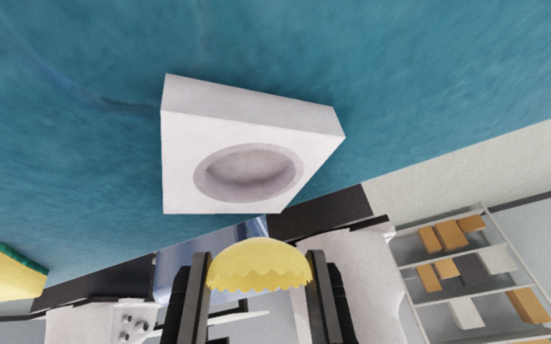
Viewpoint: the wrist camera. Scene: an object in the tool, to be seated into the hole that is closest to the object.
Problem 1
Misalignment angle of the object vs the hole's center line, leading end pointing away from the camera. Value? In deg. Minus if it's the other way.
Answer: 1
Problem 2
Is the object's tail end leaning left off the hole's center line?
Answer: yes
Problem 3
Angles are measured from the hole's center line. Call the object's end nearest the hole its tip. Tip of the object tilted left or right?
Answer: Right
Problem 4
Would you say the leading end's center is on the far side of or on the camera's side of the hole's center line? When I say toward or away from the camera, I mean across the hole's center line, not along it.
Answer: far side
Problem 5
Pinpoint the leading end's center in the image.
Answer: (258, 242)
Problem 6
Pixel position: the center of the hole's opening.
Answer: (250, 178)
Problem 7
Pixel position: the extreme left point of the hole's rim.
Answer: (203, 184)
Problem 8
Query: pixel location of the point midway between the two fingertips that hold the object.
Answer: (259, 266)
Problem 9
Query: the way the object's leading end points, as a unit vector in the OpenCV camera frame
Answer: [-0.06, -0.83, 0.56]
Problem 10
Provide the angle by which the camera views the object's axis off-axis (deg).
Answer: 72
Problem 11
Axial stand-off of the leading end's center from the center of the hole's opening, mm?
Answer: 30.5 mm
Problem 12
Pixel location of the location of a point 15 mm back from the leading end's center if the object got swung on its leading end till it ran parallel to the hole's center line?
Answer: (262, 273)
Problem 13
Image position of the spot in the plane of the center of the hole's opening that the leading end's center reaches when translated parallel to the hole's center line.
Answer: (252, 189)
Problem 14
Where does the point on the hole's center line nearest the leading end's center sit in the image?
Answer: (257, 234)
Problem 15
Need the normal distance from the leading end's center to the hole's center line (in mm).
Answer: 12.3
